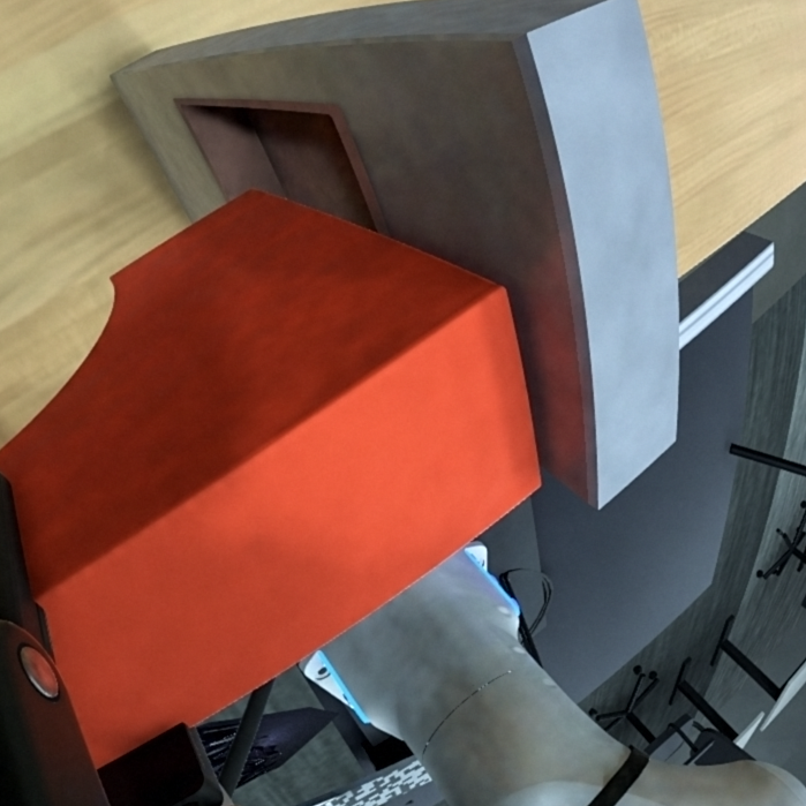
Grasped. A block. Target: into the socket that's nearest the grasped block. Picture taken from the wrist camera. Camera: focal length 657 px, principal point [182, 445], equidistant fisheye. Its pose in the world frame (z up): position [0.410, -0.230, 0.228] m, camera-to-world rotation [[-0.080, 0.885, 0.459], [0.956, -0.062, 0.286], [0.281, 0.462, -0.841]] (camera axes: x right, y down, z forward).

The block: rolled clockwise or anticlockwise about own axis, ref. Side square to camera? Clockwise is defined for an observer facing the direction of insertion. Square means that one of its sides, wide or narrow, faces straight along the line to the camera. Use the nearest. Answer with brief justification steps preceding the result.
Across its leading end, its midline runs from [344, 218] to [408, 385]
Square to the camera, that would run from [321, 222] to [436, 396]
So it's rolled about 34° clockwise
=> clockwise
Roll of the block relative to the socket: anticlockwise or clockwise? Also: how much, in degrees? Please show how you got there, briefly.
Across its leading end, its midline runs from [344, 218] to [408, 385]
Matched to the socket, that would run from [344, 218] to [408, 385]
So it's rolled about 0°
=> 0°
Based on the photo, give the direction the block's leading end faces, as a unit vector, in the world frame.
[-0.56, 0.83, -0.01]
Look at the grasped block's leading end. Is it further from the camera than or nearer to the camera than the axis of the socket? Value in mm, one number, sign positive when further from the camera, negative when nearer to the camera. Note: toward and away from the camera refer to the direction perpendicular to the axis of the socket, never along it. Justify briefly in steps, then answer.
Leading end at [380, 308], socket at [274, 187]
Gap along the axis ≈ 2.2 mm
Pushed straight in, it lands at [390, 302]
Its miss has a component of 38.5 px nearer to the camera
Scale that way ≈ 1.74 px/mm
Offset = 38.5 / 1.74 = 22.1 mm
=> -22.1
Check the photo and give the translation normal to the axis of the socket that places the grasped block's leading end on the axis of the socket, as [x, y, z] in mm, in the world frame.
[-15.1, -10.0, -32.3]
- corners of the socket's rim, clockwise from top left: [179, 104], [330, 114], [407, 317], [243, 228]
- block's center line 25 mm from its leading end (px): [263, 385]
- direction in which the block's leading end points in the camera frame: [0.83, -0.55, -0.01]
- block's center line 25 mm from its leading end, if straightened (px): [262, 383]
